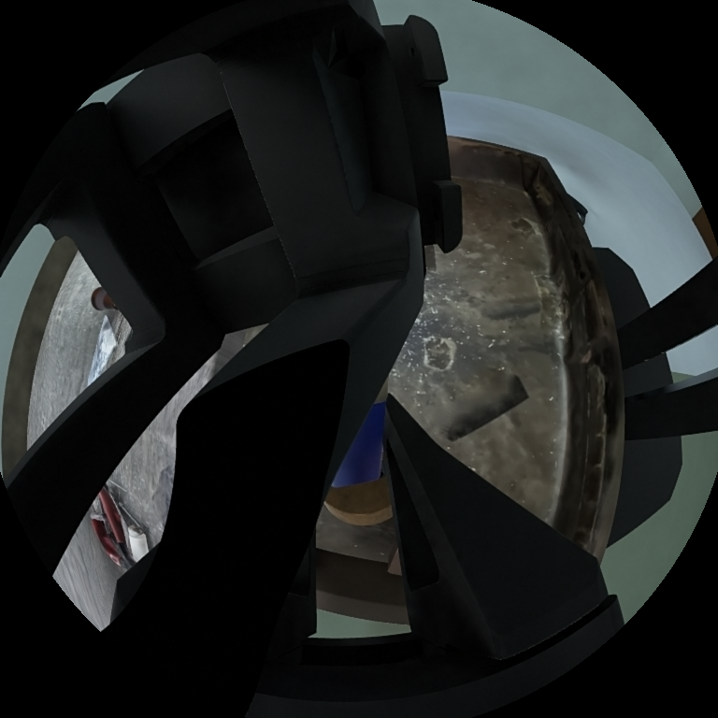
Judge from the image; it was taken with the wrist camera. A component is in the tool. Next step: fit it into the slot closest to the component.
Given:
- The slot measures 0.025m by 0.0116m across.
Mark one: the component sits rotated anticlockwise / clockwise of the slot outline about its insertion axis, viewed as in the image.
anticlockwise

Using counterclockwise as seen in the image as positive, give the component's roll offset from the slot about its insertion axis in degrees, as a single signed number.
11

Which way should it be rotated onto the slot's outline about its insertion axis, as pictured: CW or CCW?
CW

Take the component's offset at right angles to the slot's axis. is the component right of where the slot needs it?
no

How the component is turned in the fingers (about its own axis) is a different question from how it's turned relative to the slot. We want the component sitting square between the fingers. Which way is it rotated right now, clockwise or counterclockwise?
Right now it's rotated counterclockwise, by 8°.

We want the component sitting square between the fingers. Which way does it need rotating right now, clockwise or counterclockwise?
It needs rotating clockwise, by 8°.

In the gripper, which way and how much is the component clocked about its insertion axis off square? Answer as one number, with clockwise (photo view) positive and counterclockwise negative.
-8°

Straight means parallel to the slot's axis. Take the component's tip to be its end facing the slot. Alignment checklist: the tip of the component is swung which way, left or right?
left

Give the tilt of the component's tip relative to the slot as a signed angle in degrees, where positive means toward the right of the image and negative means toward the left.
-4°

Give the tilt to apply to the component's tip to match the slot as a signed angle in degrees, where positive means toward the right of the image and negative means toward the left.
+4°

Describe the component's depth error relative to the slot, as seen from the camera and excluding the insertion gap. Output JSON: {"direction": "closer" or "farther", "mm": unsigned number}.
{"direction": "closer", "mm": 14.3}

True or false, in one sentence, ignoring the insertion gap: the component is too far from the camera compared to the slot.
False, it is not too far from the camera.

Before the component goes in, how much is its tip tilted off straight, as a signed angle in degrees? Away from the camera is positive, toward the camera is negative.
+8°

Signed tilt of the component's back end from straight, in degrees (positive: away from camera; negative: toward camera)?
-8°
